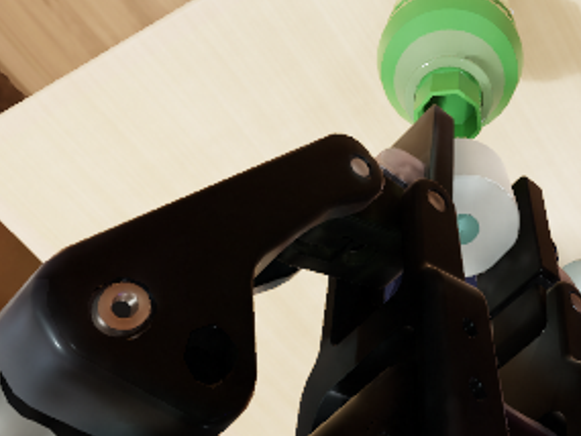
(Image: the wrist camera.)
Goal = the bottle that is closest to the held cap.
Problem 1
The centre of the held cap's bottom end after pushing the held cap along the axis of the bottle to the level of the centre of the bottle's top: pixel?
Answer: (456, 125)
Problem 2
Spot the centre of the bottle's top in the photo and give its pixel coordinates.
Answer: (447, 121)
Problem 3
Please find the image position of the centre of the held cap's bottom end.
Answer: (455, 184)
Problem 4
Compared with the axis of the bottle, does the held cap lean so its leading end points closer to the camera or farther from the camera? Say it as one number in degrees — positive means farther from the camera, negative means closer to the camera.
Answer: 1
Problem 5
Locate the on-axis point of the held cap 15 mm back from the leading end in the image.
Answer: (460, 215)
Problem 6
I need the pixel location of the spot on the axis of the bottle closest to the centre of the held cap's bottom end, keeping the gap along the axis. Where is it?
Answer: (445, 178)
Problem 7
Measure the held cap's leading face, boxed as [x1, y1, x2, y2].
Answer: [403, 136, 507, 229]
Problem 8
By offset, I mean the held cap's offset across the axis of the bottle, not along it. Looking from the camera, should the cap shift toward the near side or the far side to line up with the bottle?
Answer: Near side
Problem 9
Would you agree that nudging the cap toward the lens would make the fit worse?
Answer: No
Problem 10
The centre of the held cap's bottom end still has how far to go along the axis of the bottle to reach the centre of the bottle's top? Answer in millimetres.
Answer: 35.3 mm
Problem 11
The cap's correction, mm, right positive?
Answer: -3.1 mm
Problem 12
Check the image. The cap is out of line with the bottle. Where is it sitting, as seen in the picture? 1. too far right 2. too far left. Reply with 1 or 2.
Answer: 1
